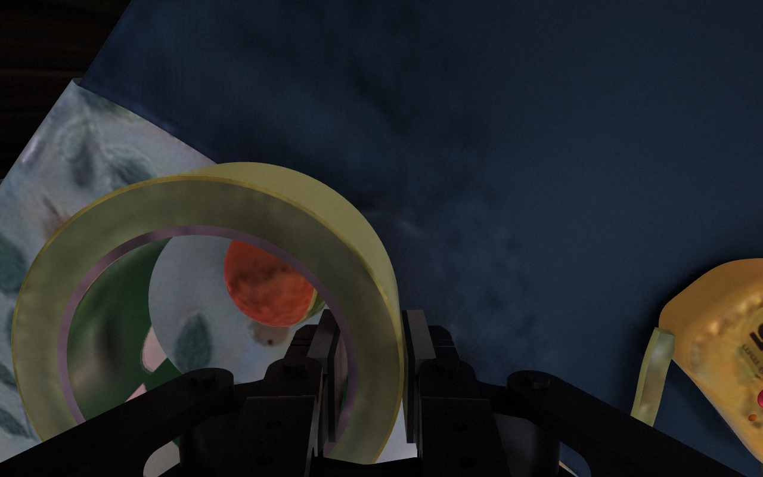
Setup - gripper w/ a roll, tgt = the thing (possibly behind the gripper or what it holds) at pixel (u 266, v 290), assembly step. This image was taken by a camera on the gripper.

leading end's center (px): (253, 309)
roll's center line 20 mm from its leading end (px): (237, 331)
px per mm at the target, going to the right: 2.5
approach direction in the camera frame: [0.06, -0.28, 0.96]
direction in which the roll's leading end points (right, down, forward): [0.01, -0.22, 0.98]
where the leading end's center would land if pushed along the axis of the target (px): (266, 290)
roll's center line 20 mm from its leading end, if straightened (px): (234, 335)
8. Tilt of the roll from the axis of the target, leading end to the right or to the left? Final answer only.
left
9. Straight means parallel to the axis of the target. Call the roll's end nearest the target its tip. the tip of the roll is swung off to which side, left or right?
left
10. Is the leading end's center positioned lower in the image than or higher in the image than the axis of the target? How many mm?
0.0 mm
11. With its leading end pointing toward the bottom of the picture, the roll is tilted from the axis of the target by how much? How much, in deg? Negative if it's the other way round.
4
